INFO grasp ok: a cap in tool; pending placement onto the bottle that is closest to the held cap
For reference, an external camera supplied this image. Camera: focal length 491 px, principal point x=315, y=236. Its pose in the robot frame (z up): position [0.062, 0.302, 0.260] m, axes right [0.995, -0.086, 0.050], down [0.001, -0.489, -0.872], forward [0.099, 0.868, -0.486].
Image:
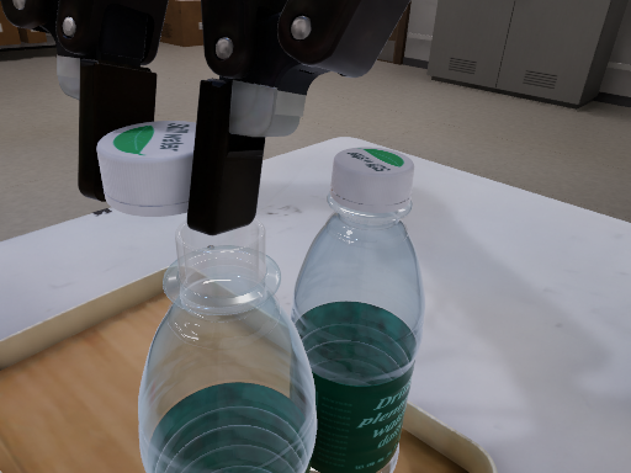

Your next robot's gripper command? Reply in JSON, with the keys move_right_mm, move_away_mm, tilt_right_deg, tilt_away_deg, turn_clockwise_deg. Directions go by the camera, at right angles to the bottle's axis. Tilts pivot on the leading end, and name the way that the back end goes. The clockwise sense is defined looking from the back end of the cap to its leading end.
{"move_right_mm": 13.8, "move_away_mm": -8.0, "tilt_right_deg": 2, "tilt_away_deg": 1, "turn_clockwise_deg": 0}
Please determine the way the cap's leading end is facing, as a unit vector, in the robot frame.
[0.04, 0.02, -1.00]
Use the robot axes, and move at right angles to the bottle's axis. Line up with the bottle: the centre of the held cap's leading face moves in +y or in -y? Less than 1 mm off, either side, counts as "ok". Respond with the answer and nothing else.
-y
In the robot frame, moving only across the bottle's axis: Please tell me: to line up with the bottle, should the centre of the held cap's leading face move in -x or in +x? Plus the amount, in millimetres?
+x, 14.9 mm
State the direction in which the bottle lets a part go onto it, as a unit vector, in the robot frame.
[0.00, 0.00, -1.00]
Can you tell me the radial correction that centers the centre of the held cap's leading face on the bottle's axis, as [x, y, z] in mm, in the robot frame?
[14.9, -5.8, 0.0]
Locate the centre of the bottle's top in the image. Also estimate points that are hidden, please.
x=220, y=229
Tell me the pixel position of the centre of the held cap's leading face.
x=167, y=189
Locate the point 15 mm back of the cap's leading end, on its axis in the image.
x=159, y=138
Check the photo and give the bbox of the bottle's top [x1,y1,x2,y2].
[174, 210, 265, 252]
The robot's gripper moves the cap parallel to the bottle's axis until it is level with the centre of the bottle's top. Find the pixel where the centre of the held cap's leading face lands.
x=170, y=220
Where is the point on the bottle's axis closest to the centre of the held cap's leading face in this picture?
x=219, y=199
